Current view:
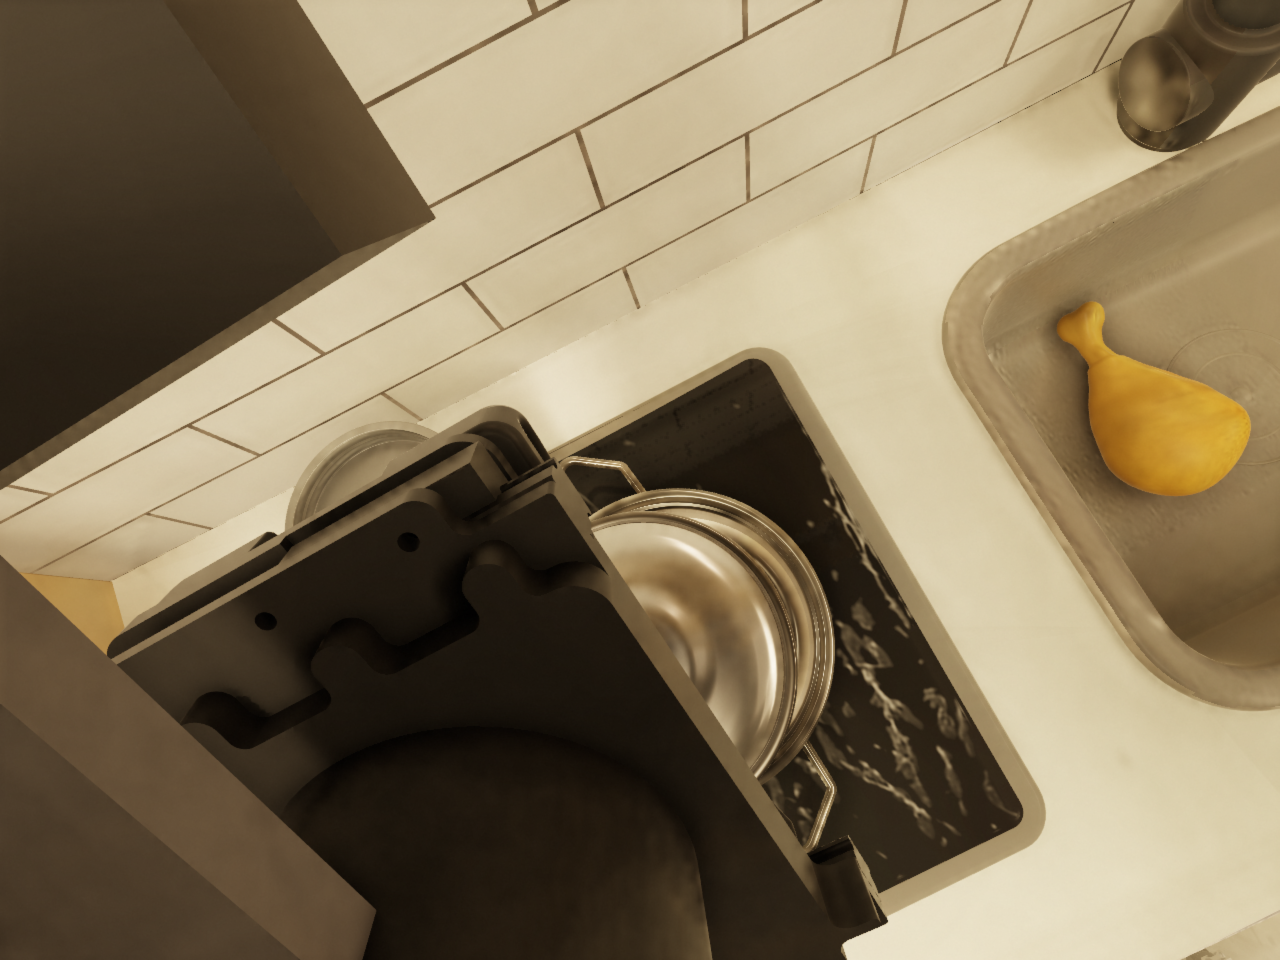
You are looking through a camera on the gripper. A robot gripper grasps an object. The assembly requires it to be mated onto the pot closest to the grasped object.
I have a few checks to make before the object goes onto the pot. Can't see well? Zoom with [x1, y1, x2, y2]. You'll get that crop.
[390, 310, 1040, 960]
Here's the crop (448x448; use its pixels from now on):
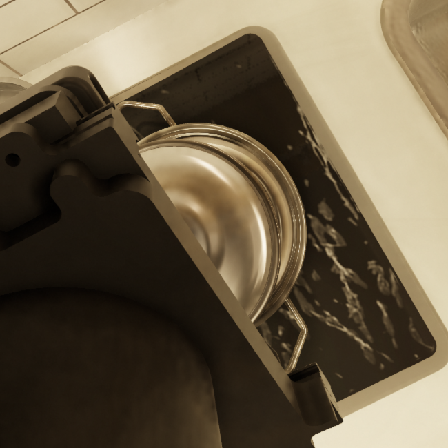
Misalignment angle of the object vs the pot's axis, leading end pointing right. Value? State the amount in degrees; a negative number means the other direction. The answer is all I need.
6
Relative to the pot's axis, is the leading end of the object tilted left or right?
Right
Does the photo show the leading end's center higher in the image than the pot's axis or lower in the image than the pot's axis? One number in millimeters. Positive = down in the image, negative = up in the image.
6.7
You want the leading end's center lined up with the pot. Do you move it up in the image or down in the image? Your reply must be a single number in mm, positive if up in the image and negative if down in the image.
6.7
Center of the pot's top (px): [195, 228]
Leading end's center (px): [173, 244]
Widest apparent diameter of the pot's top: 222 px
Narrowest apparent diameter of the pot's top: 213 px
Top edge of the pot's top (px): [194, 121]
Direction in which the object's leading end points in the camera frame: [0.25, 0.17, 0.95]
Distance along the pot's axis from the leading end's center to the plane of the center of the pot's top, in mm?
Can't tell exactly when looking along the axis: probably 14 to 40 mm. A side view would settle it.
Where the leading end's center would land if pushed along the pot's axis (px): [178, 243]
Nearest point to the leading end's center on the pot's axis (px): [191, 228]
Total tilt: 7°
